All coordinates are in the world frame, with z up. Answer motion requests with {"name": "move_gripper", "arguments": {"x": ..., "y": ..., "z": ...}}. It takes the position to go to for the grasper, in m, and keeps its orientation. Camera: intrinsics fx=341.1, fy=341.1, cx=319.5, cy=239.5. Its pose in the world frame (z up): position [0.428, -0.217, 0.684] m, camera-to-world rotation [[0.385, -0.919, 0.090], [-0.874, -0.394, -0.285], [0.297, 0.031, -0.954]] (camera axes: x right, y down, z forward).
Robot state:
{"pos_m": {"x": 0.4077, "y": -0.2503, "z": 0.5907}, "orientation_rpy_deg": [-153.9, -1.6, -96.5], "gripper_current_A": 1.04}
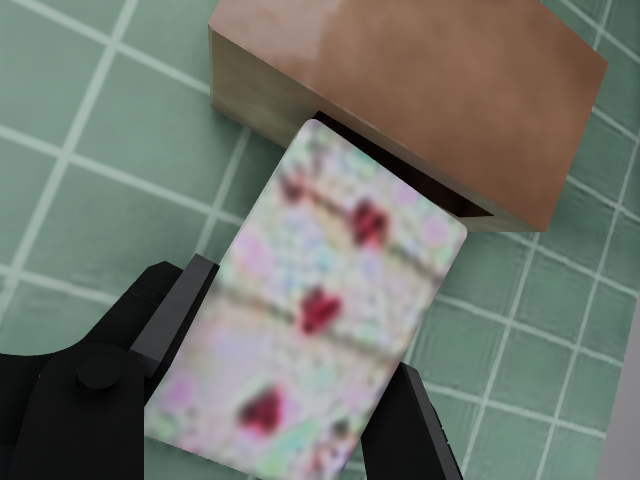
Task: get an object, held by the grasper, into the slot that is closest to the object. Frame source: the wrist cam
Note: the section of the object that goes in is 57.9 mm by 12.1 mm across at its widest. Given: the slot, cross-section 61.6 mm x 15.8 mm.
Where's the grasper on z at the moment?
0.5907
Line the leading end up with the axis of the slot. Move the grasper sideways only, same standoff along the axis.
{"name": "move_gripper", "arguments": {"x": 0.4076, "y": -0.2538, "z": 0.5903}}
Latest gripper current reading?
1.04 A
